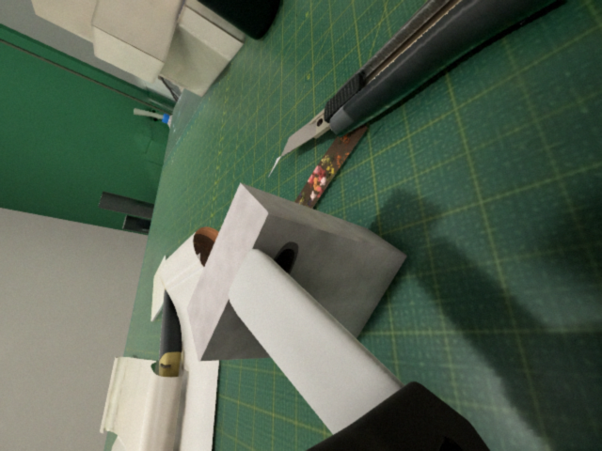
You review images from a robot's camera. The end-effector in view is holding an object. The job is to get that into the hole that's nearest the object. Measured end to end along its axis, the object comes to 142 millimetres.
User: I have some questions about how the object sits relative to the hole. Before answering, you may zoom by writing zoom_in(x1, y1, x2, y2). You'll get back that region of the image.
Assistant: zoom_in(90, 111, 430, 451)
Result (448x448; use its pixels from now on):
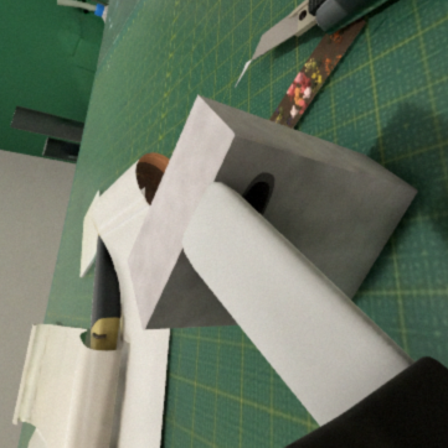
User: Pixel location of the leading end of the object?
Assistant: [196, 210]
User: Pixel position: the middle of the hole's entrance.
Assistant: [244, 222]
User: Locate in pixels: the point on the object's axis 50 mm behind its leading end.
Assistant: [347, 375]
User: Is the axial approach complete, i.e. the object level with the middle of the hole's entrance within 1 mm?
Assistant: Yes
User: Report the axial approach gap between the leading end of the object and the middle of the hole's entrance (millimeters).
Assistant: 0.8 mm
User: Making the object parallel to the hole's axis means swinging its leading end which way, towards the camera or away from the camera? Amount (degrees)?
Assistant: Away, 20 deg
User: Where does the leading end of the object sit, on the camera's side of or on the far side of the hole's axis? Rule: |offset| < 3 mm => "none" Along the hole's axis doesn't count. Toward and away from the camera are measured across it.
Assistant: Camera's side
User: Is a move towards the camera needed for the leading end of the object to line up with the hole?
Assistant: No
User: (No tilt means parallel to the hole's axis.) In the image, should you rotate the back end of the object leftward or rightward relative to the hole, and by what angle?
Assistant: Leftward, 11°
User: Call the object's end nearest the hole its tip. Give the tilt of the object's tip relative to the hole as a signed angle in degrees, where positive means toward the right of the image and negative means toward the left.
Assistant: -11°
